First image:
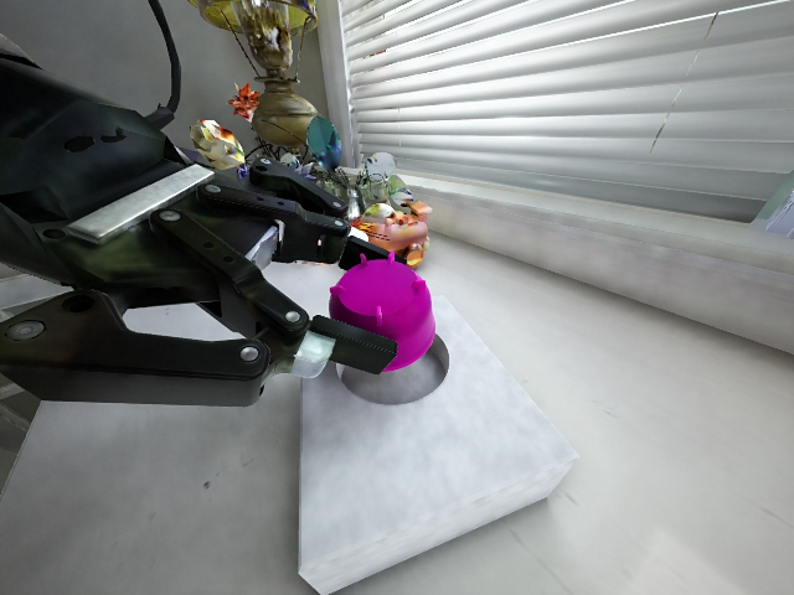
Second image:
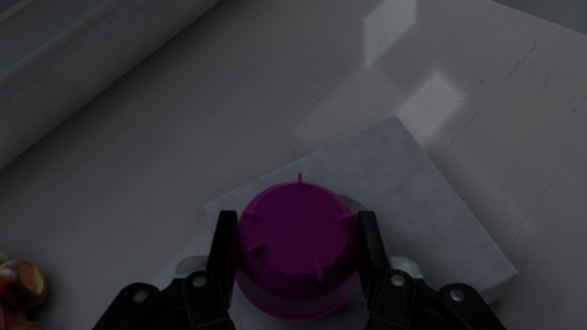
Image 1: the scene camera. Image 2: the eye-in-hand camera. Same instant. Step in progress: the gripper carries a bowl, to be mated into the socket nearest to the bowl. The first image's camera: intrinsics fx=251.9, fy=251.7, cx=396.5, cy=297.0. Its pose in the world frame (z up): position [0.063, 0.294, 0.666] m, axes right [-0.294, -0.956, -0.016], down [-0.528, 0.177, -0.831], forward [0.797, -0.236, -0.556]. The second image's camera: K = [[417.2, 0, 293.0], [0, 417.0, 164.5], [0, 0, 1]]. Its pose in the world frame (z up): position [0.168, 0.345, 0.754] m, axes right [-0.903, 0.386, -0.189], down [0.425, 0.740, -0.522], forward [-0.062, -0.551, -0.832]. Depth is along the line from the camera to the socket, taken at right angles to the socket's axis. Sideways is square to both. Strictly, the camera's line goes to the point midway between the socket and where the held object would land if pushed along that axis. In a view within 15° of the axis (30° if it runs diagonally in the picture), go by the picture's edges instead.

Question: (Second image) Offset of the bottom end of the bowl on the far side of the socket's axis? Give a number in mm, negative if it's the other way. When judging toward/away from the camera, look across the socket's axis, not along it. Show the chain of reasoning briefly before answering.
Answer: The second image: leading end at [296, 254], socket at [320, 249]
The first image: leading end at [383, 324], socket at [392, 354]
Let g be the gap along the axis, d the offset away from the second image's camera, and s the offset to the right in the second image
s ≈ -11.3 mm
In the second image it looks 2.1 mm out along the axis: 0.37 g + 0.93 d + 0.07 s = 2.1
In the first image it looks 16.9 mm out along the axis: 0.69 g + 0.17 d - 0.7 s = 16.9
Solving: g = 13.6 mm, d = -2.3 mm
Answer: -2.3

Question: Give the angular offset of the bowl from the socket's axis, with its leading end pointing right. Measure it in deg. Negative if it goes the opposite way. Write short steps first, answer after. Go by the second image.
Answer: Leading end at [296, 254]
30 mm back along its center line: [298, 227]
If it were straight, that would be at [282, 228]
The difference has a component of 15.1 px right
At about 2.5 px/mm, that's 15.1 / 2.5 = 6.0 mm
Its rear end leans asin(6.0 / 30) = 12° that way, so its leading end points left
Answer: -12

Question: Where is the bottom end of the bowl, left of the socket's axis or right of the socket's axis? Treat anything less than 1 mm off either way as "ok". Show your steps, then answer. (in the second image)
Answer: Leading end at [296, 254], socket at [320, 249]
Gap along the axis ≈ 13.6 mm
Pushed straight in, it lands at [301, 263]
Its miss has a component of 23.0 px left
Scale that way ≈ 2.04 px/mm
Offset = 23.0 / 2.04 = 11.3 mm
Answer: Left
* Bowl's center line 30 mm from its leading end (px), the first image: [378, 286]
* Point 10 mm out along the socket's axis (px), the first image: [392, 341]
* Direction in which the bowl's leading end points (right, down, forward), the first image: [0.03, 0.69, 0.72]
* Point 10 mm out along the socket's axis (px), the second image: [317, 242]
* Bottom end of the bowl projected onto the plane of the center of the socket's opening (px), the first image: [384, 341]
